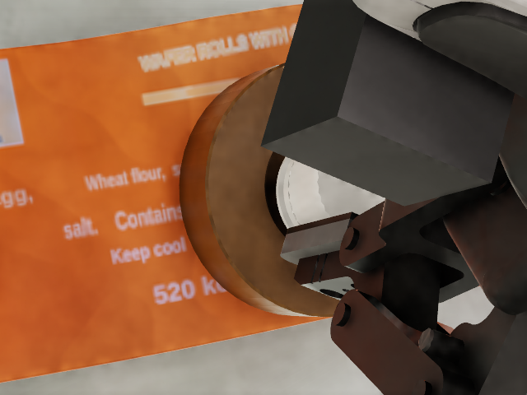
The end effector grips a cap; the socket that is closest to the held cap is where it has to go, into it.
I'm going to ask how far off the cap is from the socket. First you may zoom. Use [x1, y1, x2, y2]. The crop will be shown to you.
[190, 50, 470, 330]
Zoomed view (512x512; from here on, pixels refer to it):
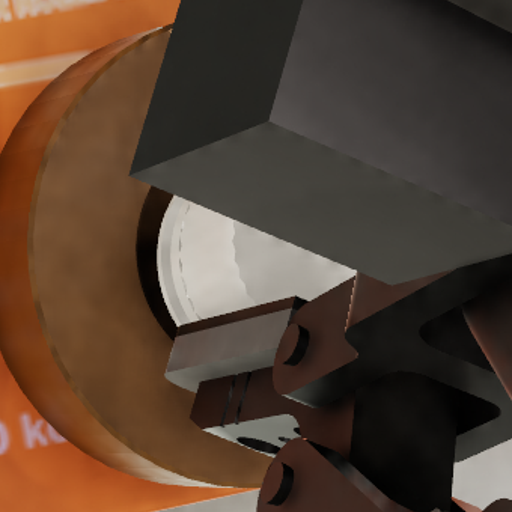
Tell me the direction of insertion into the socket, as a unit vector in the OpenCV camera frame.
[-0.37, 0.05, 0.93]
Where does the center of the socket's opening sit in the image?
(253, 248)
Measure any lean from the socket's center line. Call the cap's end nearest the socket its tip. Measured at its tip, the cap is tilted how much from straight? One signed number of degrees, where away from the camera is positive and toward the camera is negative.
-2°
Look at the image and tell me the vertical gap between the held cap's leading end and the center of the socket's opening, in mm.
2
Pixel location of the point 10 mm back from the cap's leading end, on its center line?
(296, 251)
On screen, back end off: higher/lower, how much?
Higher, 5°
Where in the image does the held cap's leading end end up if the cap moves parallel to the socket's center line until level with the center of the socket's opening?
(257, 262)
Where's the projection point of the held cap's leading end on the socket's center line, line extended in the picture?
(260, 248)
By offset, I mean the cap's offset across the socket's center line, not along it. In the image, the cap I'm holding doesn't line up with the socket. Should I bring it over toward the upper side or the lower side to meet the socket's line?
upper
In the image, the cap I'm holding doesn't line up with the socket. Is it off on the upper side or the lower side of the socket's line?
lower
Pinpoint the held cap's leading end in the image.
(263, 262)
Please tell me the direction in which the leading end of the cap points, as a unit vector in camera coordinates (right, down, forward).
[-0.40, 0.14, 0.91]
